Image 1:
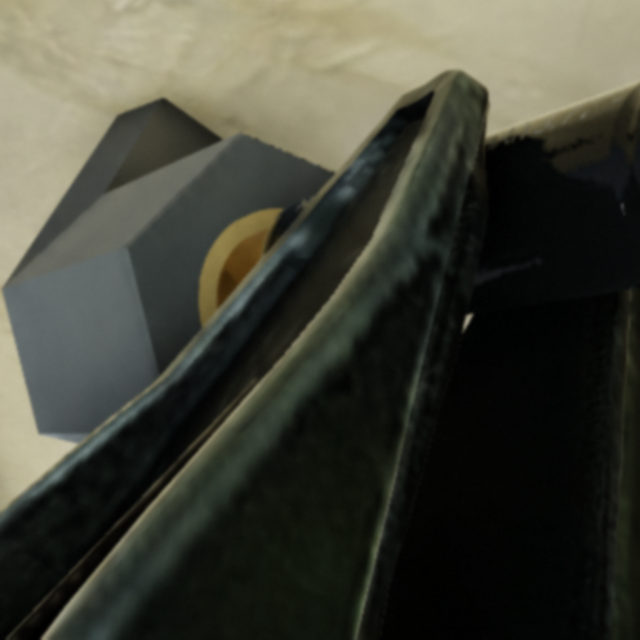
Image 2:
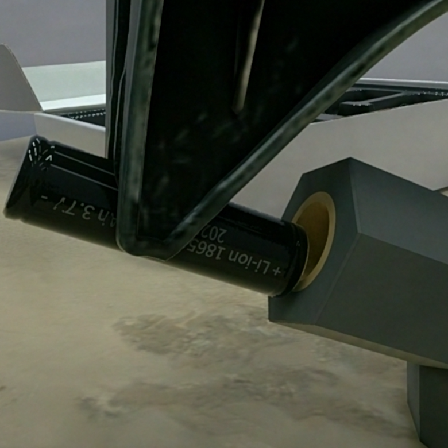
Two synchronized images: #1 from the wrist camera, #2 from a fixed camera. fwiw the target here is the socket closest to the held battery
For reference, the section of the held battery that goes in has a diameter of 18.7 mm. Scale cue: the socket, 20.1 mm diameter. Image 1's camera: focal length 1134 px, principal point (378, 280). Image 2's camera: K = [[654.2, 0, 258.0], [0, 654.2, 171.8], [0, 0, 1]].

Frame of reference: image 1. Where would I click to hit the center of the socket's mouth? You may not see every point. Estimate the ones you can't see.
(285, 303)
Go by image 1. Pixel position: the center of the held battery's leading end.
(316, 268)
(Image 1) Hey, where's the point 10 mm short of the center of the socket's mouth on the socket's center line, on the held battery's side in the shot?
(327, 295)
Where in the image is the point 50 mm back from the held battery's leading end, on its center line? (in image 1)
(588, 204)
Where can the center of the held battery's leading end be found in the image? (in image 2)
(292, 262)
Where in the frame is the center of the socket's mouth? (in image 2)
(306, 240)
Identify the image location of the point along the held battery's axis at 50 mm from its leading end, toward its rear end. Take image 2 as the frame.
(94, 196)
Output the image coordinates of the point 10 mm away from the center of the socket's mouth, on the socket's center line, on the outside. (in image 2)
(270, 228)
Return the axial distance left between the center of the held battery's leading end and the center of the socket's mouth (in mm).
1.0 mm
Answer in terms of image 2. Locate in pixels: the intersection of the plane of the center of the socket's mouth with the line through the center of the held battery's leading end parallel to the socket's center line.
(296, 264)
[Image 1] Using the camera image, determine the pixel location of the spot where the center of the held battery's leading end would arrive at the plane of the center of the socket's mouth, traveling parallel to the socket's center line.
(312, 269)
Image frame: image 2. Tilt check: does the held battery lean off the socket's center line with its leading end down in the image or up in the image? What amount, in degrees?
0 deg
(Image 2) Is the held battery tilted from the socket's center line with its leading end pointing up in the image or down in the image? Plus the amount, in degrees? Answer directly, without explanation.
0 deg
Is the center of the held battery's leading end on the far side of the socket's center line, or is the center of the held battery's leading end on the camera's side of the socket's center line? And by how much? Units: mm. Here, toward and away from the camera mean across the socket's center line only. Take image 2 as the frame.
far side, 1.5 mm
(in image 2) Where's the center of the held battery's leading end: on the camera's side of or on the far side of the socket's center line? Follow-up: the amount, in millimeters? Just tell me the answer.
far side, 1.5 mm
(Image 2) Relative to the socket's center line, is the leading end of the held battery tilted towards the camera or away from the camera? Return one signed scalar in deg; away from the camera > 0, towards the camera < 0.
1
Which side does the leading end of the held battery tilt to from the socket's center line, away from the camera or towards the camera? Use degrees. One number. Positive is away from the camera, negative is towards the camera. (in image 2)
1
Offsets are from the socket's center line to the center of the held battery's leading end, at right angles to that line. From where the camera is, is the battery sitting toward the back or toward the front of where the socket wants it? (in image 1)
back
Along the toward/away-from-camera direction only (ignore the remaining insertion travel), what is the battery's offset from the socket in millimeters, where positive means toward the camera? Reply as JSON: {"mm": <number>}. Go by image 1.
{"mm": -5.1}
